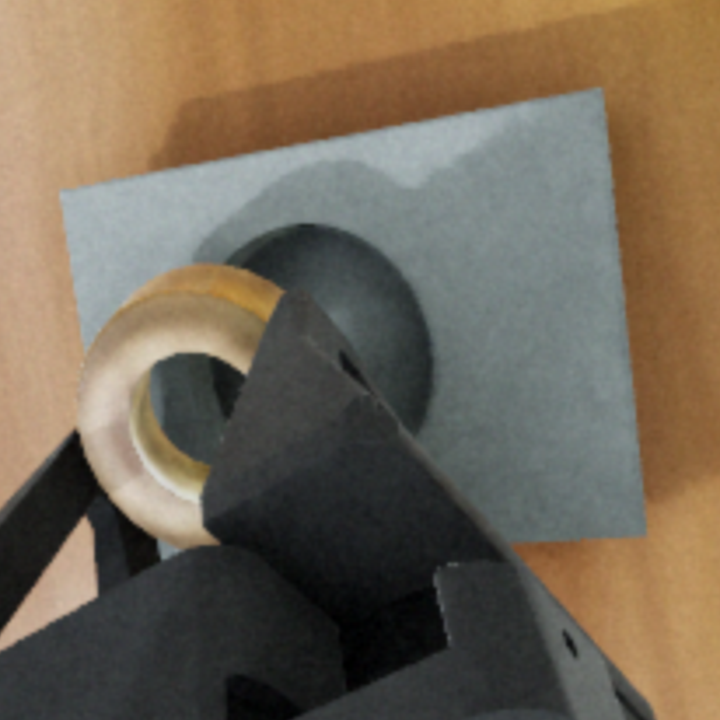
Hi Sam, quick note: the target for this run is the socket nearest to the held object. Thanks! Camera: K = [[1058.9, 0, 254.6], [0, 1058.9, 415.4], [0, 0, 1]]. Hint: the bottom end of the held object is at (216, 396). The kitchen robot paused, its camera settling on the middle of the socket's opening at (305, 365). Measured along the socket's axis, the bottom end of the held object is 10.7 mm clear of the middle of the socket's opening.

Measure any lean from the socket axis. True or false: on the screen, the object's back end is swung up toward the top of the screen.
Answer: False

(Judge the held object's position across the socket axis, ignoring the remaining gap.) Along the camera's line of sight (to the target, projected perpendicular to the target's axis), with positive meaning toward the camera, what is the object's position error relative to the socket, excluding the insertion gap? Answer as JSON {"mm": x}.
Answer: {"mm": -13.7}

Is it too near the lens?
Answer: No

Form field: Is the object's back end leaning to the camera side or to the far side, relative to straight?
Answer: The back end leans 3.1° to the camera side.

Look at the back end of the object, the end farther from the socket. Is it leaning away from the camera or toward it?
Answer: Toward it

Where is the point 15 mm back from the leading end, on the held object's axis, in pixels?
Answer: (196, 430)

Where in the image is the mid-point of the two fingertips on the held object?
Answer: (205, 382)

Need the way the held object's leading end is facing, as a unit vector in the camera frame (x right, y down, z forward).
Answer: [0.18, -0.37, 0.91]

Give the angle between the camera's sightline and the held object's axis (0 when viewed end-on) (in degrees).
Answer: 24.4°

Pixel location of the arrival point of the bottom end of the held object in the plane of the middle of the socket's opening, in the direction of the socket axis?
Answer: (237, 389)
